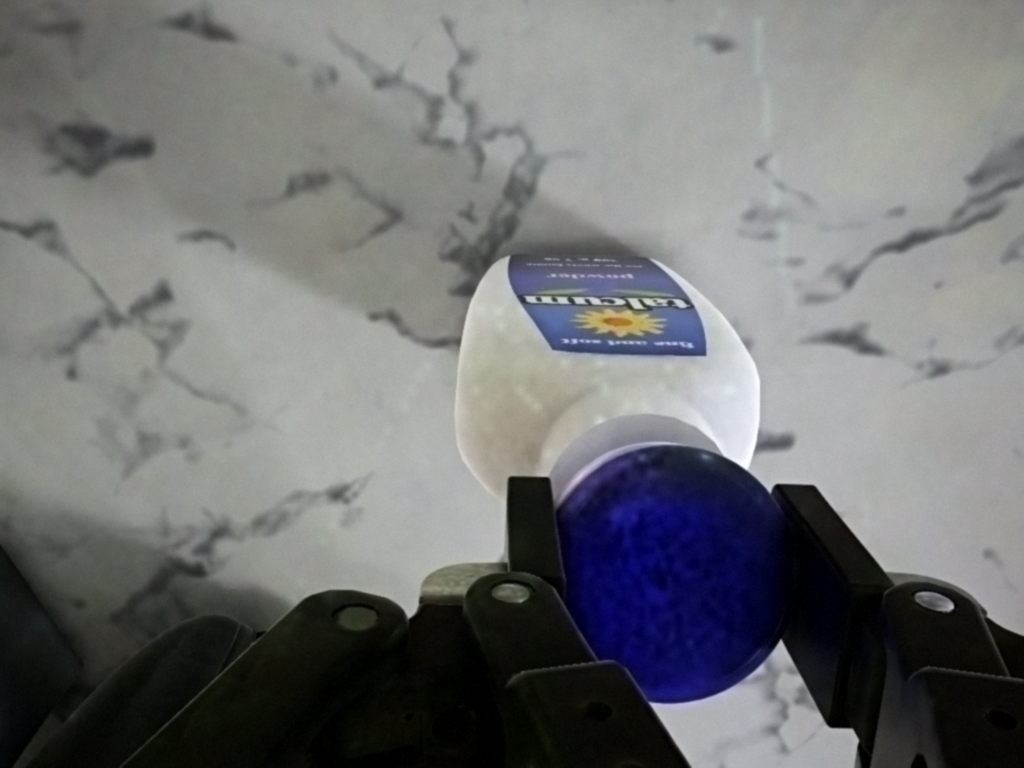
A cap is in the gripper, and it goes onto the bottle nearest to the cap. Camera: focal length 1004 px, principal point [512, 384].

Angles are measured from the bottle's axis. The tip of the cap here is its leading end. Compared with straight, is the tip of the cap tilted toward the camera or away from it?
The tip is tilted 18° away from the camera.
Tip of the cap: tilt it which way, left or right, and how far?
7° to the right
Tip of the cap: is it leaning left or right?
Left.
